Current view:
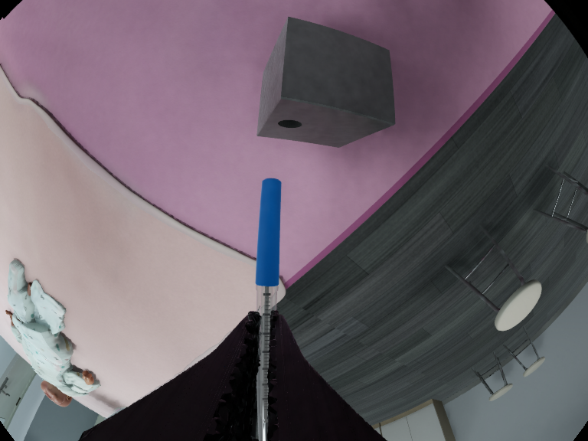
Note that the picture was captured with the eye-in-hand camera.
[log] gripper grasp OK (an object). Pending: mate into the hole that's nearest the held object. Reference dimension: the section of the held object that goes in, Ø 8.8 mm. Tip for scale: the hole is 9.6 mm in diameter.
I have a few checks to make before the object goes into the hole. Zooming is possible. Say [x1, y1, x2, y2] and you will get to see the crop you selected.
[160, 70, 370, 280]
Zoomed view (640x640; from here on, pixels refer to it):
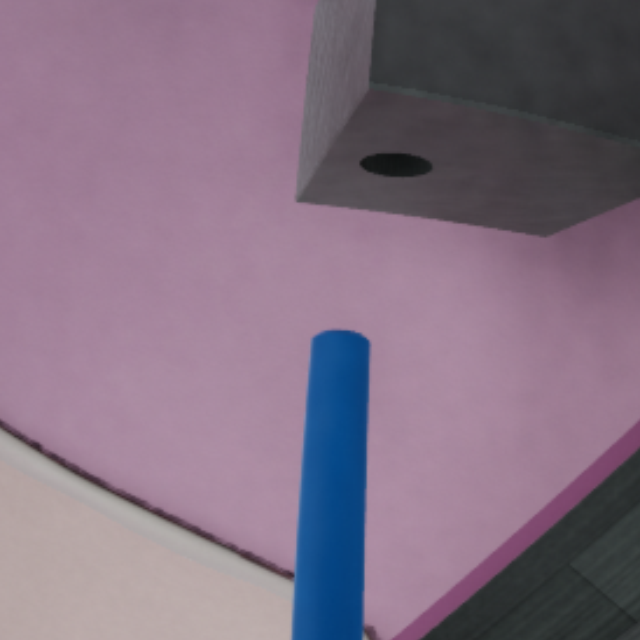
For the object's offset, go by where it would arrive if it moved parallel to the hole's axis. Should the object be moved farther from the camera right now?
No
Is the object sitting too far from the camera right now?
Yes
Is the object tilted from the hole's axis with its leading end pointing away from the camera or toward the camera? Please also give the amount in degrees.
9 degrees away
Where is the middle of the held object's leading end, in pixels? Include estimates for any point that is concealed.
[341, 335]
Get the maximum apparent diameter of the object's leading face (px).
60
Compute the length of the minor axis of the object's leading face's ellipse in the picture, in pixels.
16
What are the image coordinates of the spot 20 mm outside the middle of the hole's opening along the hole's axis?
[387, 311]
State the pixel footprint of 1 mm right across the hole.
7.6
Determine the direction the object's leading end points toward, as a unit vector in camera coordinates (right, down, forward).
[0.04, -0.99, 0.10]
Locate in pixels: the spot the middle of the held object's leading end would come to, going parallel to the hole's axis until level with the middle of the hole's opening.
[352, 167]
